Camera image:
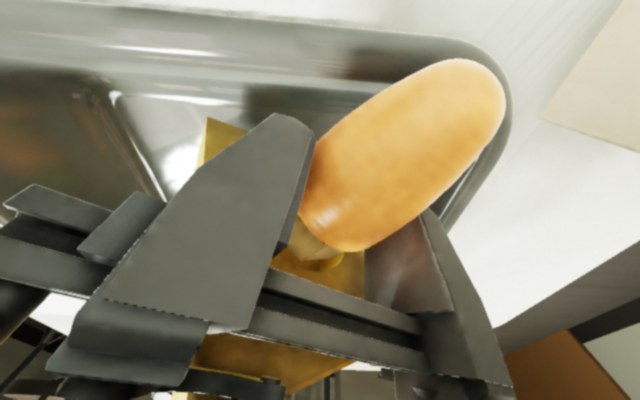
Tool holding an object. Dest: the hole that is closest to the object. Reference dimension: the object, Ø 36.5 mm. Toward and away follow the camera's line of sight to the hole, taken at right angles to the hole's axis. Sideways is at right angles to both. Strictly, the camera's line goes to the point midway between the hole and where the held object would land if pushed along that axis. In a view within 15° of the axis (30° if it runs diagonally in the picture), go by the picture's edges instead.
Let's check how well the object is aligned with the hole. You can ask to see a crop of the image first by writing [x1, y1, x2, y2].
[100, 10, 480, 390]
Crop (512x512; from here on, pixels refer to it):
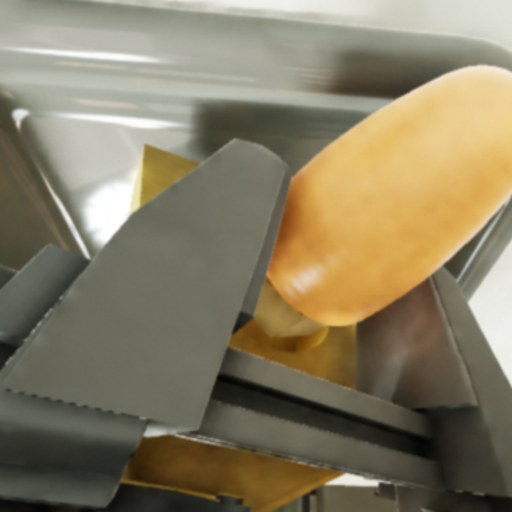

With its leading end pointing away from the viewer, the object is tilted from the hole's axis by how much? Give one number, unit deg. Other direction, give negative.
13

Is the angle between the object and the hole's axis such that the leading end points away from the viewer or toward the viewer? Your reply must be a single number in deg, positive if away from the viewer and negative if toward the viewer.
13

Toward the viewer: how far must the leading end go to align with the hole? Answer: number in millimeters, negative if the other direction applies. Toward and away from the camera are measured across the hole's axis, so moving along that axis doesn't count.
-3.1

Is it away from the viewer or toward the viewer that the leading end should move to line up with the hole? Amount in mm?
Away, 3.1 mm

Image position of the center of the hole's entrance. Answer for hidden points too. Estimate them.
(277, 291)

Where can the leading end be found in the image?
(281, 288)

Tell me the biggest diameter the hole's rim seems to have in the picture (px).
130 px

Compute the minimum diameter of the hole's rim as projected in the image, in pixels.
87 px

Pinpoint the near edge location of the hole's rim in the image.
(244, 332)

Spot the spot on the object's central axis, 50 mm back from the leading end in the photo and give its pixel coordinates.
(420, 177)

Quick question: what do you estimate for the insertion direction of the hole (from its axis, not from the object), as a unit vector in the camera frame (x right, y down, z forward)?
[-0.52, 0.67, 0.53]

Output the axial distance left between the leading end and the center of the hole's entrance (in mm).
4.5 mm

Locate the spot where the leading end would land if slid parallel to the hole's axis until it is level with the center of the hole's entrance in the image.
(274, 297)

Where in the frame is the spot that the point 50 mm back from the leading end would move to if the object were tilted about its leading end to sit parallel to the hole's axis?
(400, 143)

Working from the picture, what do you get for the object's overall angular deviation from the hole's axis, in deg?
15°
